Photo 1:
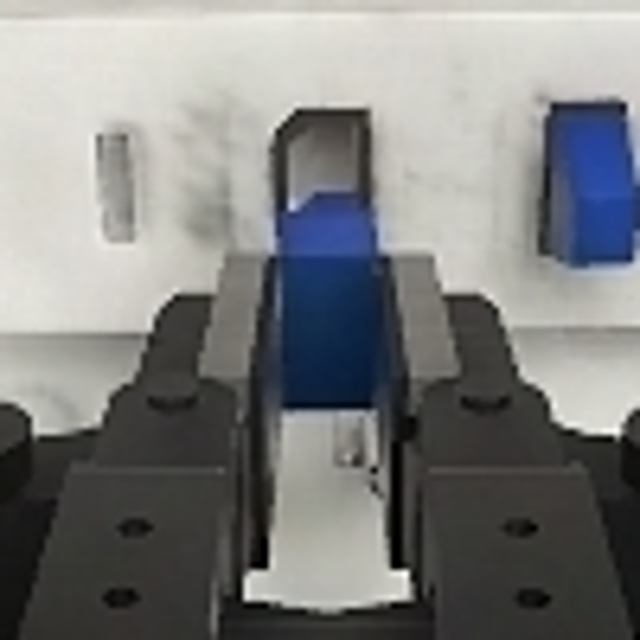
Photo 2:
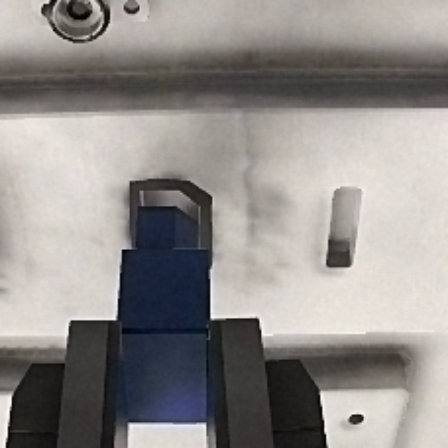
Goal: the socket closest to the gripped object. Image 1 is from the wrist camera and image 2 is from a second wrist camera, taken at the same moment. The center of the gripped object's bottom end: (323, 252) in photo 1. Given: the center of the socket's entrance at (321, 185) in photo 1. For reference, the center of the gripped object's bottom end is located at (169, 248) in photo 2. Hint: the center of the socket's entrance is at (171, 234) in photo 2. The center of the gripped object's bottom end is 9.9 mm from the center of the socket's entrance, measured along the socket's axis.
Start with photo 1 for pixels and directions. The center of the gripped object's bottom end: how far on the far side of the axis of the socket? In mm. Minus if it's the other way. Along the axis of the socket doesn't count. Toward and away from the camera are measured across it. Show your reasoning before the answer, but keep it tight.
Photo 1: leading end at (323, 252), socket at (321, 185)
Photo 2: leading end at (169, 248), socket at (171, 234)
Let g be the gap along the axis, d the offset away from photo 1's camera, and s the offset to the right in photo 1
s ≈ 0.0 mm
In photo 1 it looks 9.0 mm out along the axis: 0.41 g + 0.91 d = 9.0
In photo 2 it looks 2.2 mm out along the axis: 0.64 g - 0.77 d + 0.05 s = 2.2
Solving: g = 9.9 mm, d = 5.4 mm
=> 5.4
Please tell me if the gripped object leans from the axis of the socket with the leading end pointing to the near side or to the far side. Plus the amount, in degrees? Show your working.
If it were straight, the gripped object would be seen about 27° from end-on
It's seen about 23° from end-on
Its back end leans 27 - 23 = 4° to the near side, so its leading end points to the far side
=> far side, 4°
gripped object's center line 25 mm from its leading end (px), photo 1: (329, 335)
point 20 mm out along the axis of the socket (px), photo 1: (324, 250)
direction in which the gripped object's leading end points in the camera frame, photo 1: [-0.01, -0.30, 0.95]
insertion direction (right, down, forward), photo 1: [0.00, -0.36, 0.93]
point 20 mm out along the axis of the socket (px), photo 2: (170, 319)
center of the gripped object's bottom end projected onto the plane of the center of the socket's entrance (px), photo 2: (169, 208)
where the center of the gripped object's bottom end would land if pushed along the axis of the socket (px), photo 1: (322, 220)
